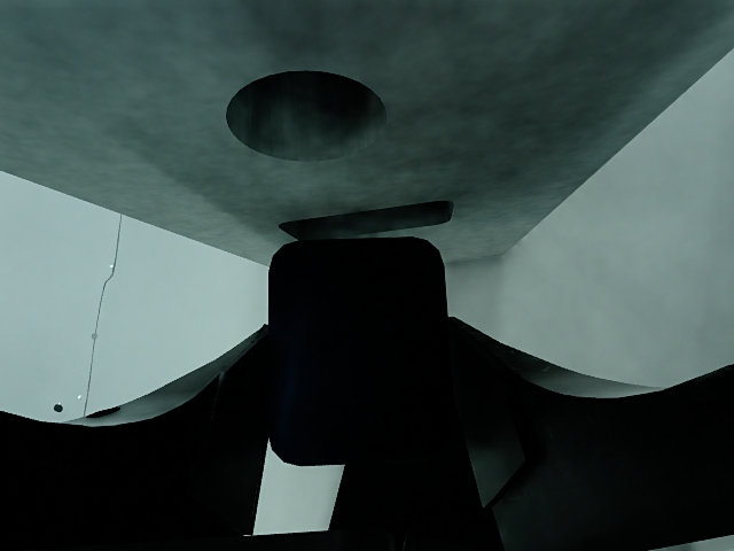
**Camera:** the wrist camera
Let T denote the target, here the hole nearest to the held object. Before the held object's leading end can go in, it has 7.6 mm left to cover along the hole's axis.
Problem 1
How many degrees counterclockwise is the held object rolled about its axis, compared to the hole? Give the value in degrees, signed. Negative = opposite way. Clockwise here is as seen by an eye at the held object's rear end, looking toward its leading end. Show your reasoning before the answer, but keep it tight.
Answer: Across its leading end, its midline runs from x=290, y=246 to x=421, y=242
Matched to the hole, that would run from x=293, y=249 to x=422, y=239
So it's rolled about 10° clockwise
Answer: -10
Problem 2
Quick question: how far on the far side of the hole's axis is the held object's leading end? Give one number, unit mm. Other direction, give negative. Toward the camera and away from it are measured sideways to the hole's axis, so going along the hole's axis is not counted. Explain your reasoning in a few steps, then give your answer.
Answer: Leading end at x=356, y=244, hole at x=367, y=223
Gap along the axis ≈ 7.6 mm
Pushed straight in, it lands at x=354, y=226
Its miss has a component of 1.5 px away from the camera
Scale that way ≈ 0.7 px/mm
Offset = 1.5 / 0.7 = 2.1 mm
Answer: 2.1
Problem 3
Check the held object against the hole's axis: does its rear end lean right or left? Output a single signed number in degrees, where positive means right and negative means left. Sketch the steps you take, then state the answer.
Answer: Leading end at x=356, y=244
50 mm back along its center line: x=360, y=371
If it were straight, that would be at x=367, y=370
The difference has a component of 6.8 px left
At about 2.6 px/mm, that's 6.8 / 2.6 = 2.6 mm
Its rear end leans asin(2.6 / 50) = 3° that way, so its leading end points right
Answer: -3
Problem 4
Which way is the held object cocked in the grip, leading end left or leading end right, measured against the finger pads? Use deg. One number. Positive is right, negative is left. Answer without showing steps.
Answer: 1
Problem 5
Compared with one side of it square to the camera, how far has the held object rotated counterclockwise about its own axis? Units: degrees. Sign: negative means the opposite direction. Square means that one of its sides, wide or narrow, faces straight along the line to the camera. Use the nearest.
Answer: 0
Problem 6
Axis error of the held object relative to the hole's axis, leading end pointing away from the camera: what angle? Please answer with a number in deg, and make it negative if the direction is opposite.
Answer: 1
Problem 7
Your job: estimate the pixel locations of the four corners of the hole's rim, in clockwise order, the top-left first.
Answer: x=272, y=223, x=455, y=198, x=449, y=223, x=301, y=242
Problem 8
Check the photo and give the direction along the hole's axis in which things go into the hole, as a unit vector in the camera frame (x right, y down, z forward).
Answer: [-0.09, -0.99, 0.15]
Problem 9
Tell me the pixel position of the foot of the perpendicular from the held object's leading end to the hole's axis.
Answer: x=369, y=242
